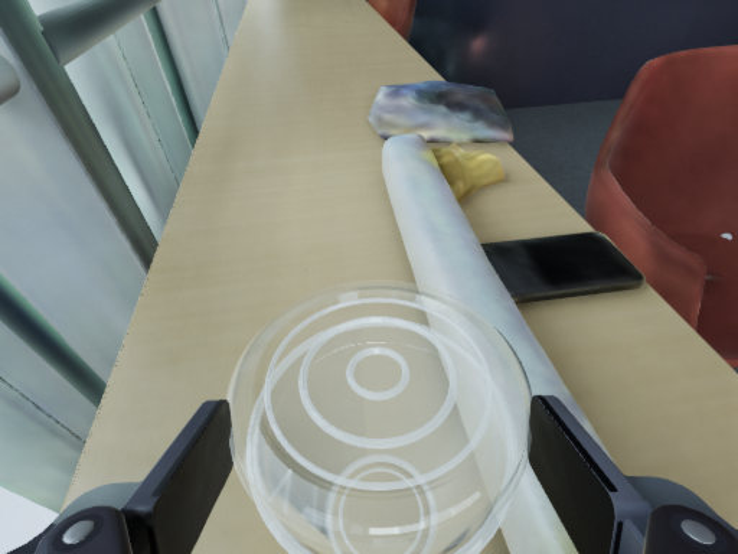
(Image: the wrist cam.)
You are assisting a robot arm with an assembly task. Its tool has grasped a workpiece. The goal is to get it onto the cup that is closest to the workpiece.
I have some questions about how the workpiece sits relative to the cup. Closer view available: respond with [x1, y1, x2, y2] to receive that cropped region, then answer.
[210, 104, 660, 554]
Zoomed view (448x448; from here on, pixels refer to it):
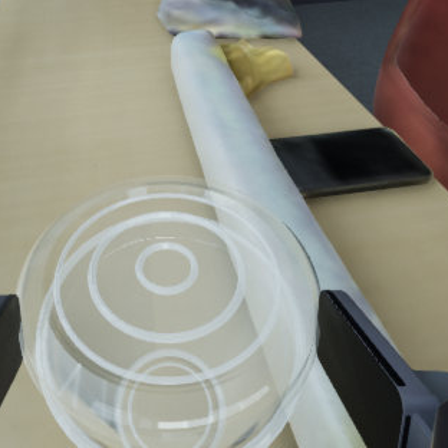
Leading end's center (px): [167, 282]
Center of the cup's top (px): [169, 313]
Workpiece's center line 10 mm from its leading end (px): [166, 262]
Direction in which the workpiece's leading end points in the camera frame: [0.02, 0.79, 0.61]
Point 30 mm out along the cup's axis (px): [169, 267]
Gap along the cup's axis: 14 mm
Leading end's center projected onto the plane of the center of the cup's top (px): [167, 301]
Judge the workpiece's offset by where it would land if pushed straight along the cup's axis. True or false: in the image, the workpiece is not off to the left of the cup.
False
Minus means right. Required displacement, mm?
-1 mm
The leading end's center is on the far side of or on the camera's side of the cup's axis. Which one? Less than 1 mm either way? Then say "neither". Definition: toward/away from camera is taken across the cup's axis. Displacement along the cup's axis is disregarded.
Far side
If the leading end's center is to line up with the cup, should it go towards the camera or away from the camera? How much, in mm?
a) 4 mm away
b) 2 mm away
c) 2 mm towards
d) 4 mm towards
d
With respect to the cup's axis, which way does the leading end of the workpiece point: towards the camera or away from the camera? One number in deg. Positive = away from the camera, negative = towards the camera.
-6
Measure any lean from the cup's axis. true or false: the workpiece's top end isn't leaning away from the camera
false
